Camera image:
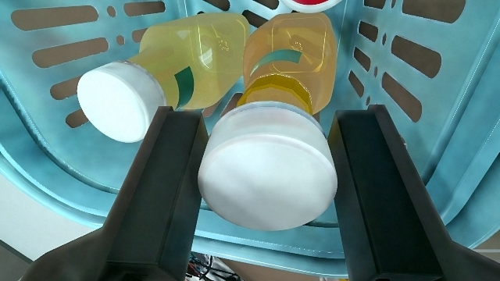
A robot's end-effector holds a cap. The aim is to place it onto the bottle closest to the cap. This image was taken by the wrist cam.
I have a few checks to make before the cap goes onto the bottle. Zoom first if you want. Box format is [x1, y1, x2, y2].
[190, 50, 380, 240]
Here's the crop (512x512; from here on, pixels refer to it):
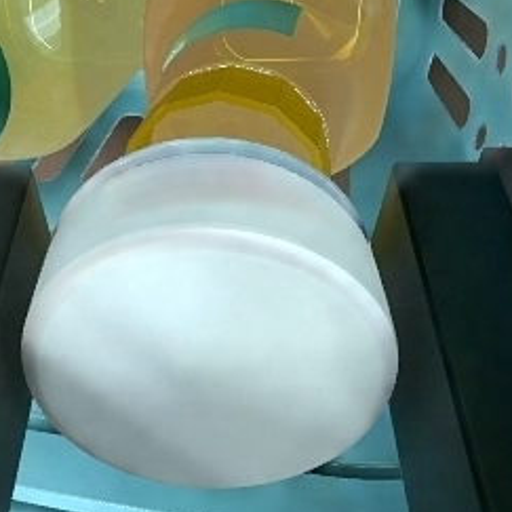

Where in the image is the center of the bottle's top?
(220, 194)

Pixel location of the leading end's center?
(207, 279)

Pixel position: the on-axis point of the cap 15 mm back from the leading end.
(205, 371)

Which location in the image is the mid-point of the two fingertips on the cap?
(208, 197)

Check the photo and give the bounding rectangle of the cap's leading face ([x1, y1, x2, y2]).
[50, 135, 370, 386]

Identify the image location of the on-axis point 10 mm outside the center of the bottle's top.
(209, 226)

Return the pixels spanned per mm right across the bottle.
6.4

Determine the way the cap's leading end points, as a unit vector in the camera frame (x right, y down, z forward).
[0.07, -0.59, 0.80]

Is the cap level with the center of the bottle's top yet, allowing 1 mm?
no

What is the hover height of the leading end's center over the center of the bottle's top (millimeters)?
25.1 mm

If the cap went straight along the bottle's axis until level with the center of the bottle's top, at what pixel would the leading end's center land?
(235, 186)

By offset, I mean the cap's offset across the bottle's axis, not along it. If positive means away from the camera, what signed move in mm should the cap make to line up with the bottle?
+2.1 mm

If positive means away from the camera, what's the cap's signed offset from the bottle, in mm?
-2.1 mm

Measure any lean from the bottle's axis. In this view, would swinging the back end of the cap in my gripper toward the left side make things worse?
No

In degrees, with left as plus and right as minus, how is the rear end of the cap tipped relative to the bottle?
-10°

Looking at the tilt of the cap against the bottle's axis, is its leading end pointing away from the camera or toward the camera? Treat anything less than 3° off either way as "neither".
neither
